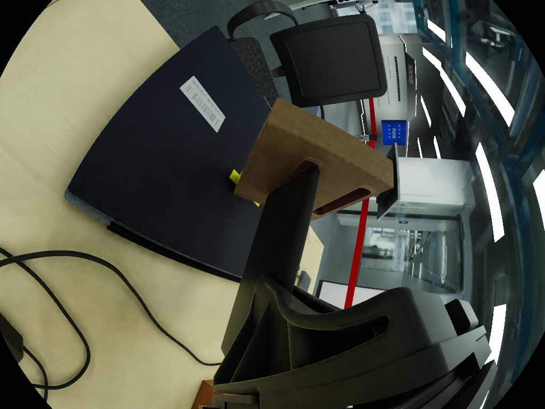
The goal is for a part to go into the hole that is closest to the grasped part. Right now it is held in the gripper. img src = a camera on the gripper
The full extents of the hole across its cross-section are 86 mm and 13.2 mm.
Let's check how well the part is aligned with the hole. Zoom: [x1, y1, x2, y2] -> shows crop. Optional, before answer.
[200, 130, 380, 310]
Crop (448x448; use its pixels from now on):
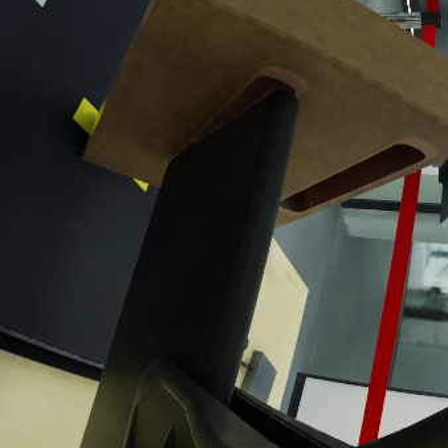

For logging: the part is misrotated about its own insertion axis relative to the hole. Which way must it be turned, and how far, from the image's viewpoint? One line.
counterclockwise 5.4 degrees

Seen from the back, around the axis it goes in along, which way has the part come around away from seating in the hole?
Clockwise

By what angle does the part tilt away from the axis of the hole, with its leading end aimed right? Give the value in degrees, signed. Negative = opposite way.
1.0

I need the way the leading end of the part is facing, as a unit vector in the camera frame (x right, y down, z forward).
[0.27, -0.90, 0.35]

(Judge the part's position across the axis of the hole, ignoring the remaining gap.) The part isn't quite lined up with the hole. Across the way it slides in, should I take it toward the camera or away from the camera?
away

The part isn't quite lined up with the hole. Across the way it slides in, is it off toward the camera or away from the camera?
toward

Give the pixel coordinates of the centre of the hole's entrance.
(222, 134)

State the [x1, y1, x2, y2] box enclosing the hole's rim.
[171, 79, 296, 171]

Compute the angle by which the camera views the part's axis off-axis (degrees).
62.6 deg

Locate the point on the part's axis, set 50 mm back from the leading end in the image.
(185, 270)

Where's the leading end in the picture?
(224, 132)

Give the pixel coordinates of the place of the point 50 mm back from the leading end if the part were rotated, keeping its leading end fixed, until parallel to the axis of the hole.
(188, 271)

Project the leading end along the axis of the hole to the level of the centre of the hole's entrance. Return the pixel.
(224, 130)
